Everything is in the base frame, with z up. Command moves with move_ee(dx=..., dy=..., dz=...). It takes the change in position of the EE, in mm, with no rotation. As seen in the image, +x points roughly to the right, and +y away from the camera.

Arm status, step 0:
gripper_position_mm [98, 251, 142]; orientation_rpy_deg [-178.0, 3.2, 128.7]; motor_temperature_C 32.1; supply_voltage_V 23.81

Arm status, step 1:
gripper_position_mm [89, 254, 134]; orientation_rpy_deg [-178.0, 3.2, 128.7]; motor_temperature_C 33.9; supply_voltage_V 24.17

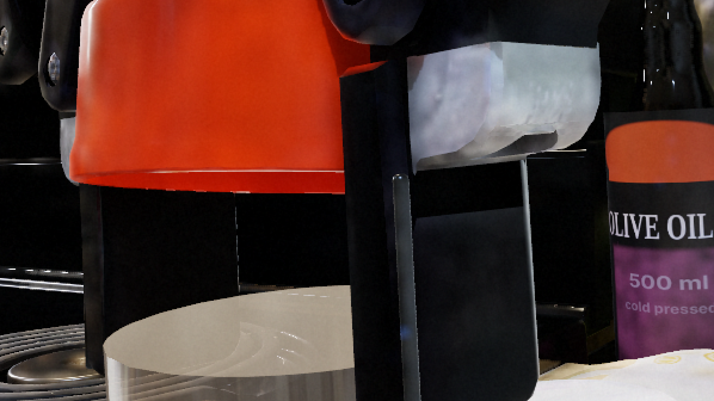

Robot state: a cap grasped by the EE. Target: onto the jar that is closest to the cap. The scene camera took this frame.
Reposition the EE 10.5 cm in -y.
move_ee(dx=0, dy=-105, dz=0)
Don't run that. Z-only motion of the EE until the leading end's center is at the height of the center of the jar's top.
move_ee(dx=0, dy=0, dz=-18)
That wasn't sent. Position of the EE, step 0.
[98, 251, 142]
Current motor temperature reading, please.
33.9 C
